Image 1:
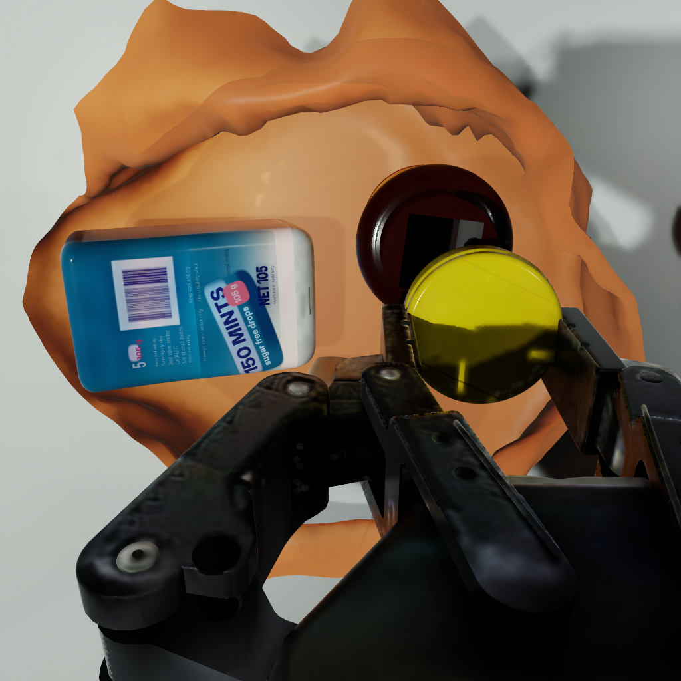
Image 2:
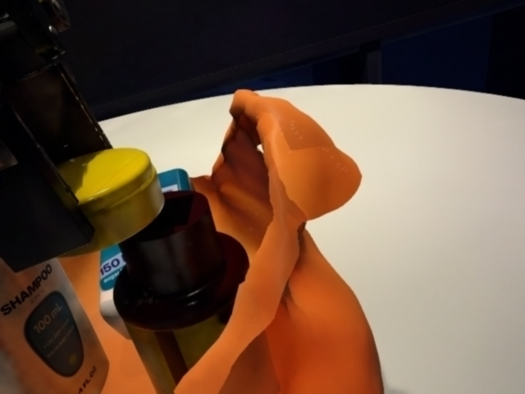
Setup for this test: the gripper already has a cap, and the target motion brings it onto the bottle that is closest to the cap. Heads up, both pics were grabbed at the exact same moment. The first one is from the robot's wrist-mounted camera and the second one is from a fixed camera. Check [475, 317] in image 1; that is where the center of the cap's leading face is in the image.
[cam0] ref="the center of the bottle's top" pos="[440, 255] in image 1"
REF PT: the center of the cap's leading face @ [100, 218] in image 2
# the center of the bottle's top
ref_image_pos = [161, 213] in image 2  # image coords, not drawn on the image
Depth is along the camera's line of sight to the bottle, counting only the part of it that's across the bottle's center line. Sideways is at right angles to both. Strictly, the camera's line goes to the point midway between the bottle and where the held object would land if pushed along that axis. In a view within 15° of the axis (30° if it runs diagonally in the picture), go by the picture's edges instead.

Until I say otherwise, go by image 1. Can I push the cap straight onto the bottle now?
Not yet. Move the cap 9 mm left and 16 mm up in the image. Then slide it straight on.
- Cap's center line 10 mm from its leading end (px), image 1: [480, 327]
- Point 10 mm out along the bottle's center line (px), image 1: [444, 260]
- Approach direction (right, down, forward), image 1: [0.06, -0.26, 0.96]
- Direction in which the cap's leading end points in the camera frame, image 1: [0.06, -0.28, 0.96]
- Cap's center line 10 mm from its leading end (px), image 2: [87, 189]
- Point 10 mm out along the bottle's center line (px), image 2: [152, 187]
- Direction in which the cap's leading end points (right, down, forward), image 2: [0.20, 0.86, 0.47]
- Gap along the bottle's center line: 8 mm
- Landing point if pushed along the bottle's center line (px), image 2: [109, 239]
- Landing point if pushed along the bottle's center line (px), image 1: [471, 311]
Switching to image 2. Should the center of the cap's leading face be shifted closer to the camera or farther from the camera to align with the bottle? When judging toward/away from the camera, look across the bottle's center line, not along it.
Farther
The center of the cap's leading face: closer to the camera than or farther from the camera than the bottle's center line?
Closer
